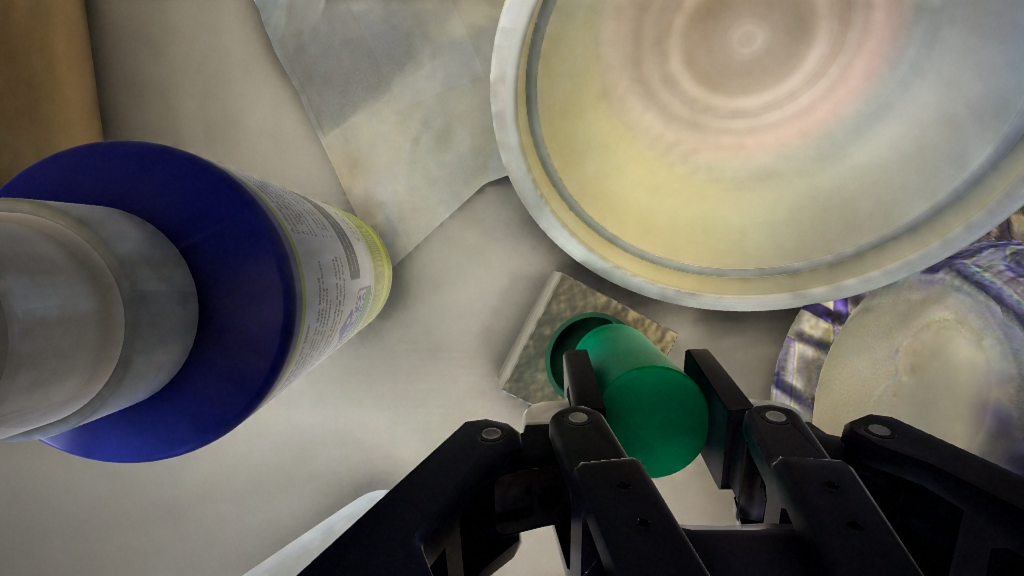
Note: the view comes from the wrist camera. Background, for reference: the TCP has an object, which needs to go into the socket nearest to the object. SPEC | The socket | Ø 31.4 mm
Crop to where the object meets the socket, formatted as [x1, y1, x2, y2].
[510, 250, 760, 500]
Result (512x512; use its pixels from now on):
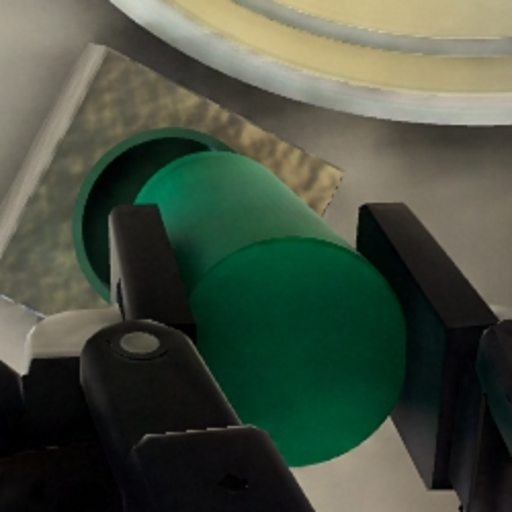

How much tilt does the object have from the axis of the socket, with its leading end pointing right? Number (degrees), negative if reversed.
+6

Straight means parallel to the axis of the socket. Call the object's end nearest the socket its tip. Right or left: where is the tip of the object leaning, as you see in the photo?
right

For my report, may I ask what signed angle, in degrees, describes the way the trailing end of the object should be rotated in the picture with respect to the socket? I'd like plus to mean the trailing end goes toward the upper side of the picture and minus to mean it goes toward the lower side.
+3°

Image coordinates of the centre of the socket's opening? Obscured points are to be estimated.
(170,226)

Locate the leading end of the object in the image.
(212,234)

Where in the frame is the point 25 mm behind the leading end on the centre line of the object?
(239,275)

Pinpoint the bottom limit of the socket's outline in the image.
(169,314)

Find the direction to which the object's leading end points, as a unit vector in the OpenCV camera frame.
[0.01, -0.12, 0.99]

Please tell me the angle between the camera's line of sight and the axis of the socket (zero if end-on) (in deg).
17

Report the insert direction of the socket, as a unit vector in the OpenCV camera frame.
[-0.09, -0.06, 0.99]

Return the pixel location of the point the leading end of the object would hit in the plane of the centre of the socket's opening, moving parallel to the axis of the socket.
(204,228)

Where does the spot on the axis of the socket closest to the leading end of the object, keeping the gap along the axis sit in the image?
(177,231)

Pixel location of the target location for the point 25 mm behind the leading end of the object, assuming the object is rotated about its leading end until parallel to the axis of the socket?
(255,265)

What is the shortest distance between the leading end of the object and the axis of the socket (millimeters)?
6.1

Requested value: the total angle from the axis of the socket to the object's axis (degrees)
7
